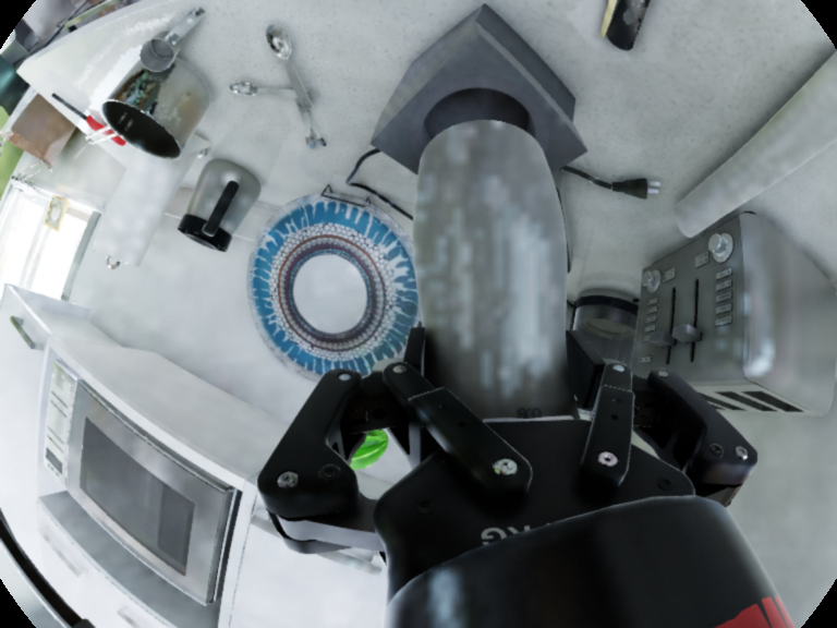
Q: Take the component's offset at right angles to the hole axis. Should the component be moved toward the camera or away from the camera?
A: away from the camera
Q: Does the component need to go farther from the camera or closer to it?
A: Farther from the camera, by 6 mm.
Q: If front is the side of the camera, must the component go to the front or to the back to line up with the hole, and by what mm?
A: To the back, 6 mm.
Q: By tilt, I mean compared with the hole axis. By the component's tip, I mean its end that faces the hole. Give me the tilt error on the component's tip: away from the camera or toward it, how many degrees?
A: Toward the camera, 11°
